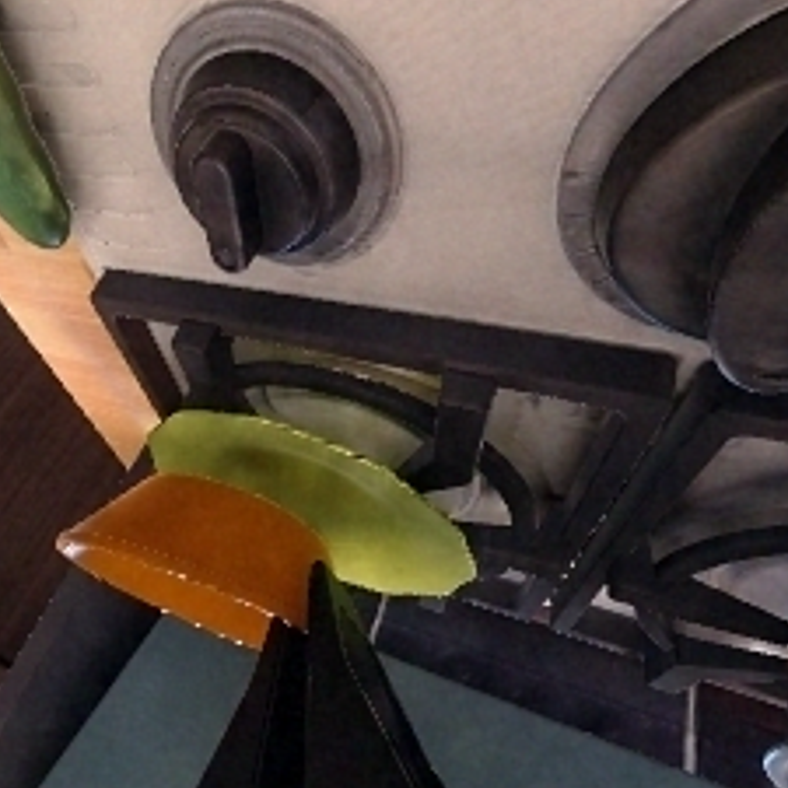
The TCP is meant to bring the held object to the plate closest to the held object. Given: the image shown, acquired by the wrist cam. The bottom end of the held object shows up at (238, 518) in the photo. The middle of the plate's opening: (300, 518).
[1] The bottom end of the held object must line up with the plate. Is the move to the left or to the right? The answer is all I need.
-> right
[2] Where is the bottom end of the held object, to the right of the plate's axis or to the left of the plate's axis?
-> left
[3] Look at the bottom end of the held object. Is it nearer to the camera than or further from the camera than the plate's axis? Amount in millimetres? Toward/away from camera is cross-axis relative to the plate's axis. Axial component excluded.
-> Unclear from this view: somewhere between 19 mm nearer and 6 mm nearer. A closer look or another angle would help.
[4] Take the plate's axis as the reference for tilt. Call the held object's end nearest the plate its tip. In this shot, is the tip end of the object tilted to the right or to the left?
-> It's tilted to the left.
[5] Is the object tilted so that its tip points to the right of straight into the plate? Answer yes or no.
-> no
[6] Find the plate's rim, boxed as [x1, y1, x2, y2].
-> [181, 437, 433, 583]
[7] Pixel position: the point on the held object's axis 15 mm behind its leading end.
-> (217, 569)
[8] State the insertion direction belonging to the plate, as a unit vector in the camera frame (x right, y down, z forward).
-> [0.40, -0.78, 0.49]
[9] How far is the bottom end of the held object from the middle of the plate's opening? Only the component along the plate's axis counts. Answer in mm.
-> 11 mm
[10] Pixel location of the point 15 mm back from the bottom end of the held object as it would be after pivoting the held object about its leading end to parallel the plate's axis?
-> (214, 567)
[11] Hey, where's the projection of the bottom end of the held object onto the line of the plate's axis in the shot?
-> (286, 550)
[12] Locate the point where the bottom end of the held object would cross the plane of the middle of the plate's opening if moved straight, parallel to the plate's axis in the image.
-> (254, 485)
